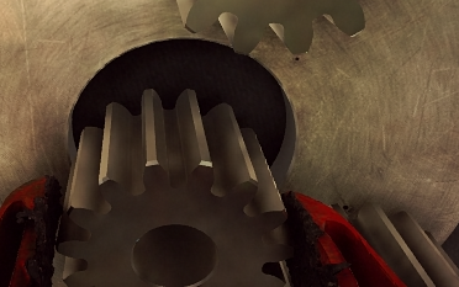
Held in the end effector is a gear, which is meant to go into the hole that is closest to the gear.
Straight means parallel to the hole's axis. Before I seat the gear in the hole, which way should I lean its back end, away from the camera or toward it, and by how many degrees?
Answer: Toward the camera, by 2 degrees.

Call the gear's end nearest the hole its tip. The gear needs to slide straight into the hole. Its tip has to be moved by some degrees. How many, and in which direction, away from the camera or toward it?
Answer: 2 degrees, away from the camera.

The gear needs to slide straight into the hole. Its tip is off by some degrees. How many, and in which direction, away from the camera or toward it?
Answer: 2 degrees, toward the camera.

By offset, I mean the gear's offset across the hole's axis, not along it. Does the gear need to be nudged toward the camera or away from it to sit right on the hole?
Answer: Toward it

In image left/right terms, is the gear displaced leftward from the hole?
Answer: Yes

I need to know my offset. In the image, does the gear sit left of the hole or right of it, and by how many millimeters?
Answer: Left of it, 3.9 mm

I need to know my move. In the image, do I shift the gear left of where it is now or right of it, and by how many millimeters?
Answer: Right of it, 3.9 mm
